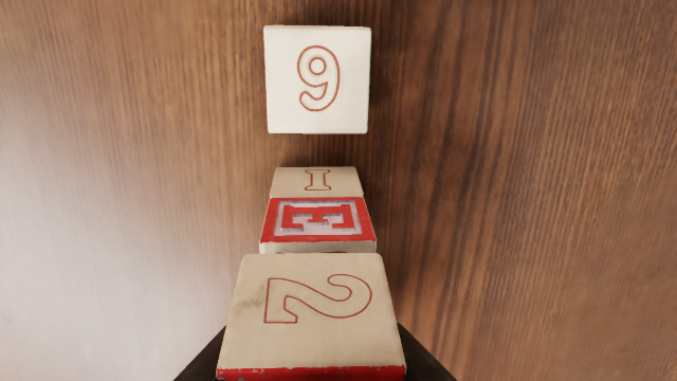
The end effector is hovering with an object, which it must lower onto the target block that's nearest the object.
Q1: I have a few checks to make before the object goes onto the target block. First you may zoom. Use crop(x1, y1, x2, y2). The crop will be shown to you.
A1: crop(170, 71, 480, 381)
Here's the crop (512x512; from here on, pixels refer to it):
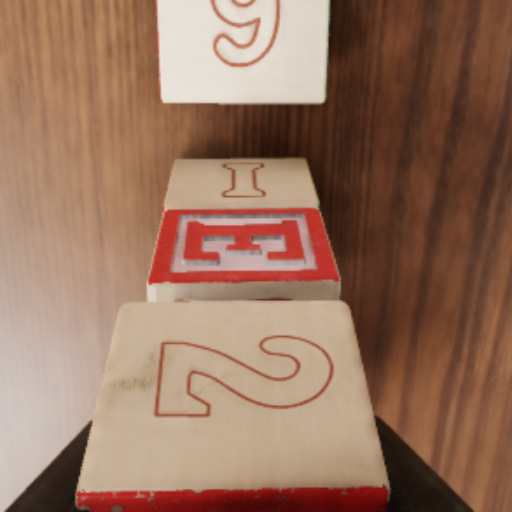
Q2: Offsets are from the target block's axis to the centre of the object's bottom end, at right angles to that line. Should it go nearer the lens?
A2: No
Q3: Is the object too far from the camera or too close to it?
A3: Too close to the camera, by 4.6 mm.
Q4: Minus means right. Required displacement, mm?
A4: -1.5 mm
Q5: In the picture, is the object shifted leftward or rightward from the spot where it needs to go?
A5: It's shifted leftward.
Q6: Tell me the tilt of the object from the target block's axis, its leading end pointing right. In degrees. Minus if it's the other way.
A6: +0.4
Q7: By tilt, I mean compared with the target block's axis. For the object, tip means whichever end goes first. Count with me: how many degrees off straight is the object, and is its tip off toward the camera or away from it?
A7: 7.2 degrees, toward the camera.
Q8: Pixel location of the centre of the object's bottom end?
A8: (235, 385)
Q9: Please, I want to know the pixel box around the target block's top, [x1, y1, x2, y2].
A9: [145, 278, 341, 446]
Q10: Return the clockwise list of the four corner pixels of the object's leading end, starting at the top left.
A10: (118, 299), (350, 297), (335, 458), (133, 462)
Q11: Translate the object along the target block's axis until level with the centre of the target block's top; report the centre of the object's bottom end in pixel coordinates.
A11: (235, 341)
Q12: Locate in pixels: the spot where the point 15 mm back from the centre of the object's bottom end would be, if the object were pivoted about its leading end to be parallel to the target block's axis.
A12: (235, 460)
